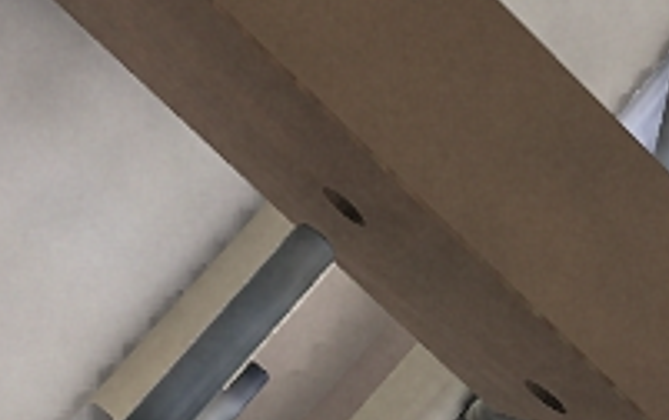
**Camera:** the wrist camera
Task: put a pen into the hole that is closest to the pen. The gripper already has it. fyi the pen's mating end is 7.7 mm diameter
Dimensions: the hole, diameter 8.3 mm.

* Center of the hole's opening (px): (343, 206)
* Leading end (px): (318, 238)
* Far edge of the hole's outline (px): (339, 211)
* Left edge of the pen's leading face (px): (299, 221)
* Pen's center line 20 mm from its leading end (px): (231, 338)
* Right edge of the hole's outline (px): (364, 225)
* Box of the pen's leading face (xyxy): [299, 220, 338, 256]
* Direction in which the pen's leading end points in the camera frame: [0.66, -0.75, 0.11]
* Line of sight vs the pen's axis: 74.4°

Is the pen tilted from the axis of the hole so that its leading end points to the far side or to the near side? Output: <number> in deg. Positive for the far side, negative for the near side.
4.7

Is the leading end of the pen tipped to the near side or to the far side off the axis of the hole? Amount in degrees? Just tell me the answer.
4.7° to the far side

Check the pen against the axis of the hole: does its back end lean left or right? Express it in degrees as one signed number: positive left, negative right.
-0.4

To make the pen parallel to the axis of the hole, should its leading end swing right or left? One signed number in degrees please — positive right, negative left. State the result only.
0.4

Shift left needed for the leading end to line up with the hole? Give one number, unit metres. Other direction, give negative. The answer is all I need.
0.0004
